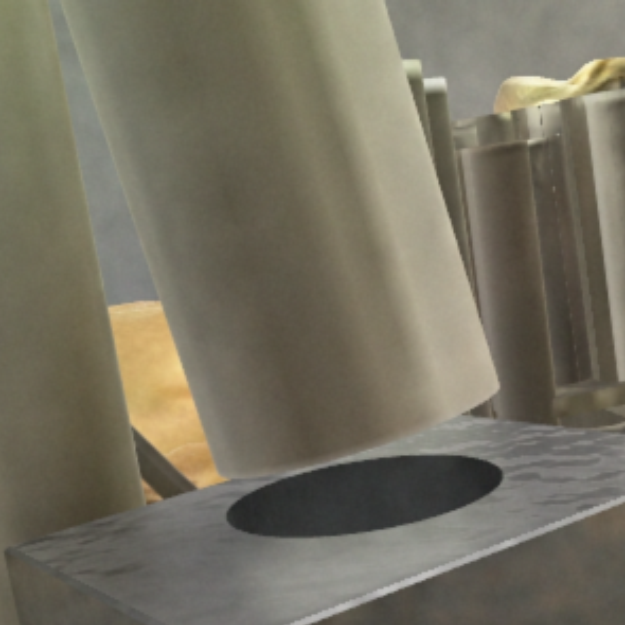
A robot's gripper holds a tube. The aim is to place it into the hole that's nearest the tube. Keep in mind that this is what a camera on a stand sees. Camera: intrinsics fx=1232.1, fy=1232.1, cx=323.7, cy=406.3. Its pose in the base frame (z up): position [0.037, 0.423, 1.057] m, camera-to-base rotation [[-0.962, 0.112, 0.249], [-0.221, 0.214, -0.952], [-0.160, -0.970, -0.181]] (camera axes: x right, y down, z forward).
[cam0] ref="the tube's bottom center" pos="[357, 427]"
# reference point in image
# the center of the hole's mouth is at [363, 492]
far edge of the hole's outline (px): [358, 460]
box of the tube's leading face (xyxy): [217, 380, 499, 478]
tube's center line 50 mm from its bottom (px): [258, 113]
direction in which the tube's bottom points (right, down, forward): [0.30, 0.95, 0.12]
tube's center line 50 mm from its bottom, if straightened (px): [305, 100]
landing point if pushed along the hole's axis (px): [370, 510]
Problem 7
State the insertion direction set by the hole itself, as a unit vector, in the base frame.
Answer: [0.00, 0.00, -1.00]
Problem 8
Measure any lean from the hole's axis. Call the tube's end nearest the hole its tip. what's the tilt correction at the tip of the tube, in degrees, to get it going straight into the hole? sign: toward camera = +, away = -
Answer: -3°
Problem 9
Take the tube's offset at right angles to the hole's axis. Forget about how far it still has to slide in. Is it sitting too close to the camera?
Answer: Yes
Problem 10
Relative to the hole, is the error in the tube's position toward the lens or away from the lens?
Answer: Toward the lens
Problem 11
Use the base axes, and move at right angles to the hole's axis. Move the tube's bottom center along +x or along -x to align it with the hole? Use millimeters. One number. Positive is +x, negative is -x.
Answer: 3
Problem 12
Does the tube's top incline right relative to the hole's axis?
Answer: no
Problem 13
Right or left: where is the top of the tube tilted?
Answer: left
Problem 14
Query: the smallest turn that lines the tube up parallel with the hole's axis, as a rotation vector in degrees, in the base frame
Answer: [-1, -9, 0]
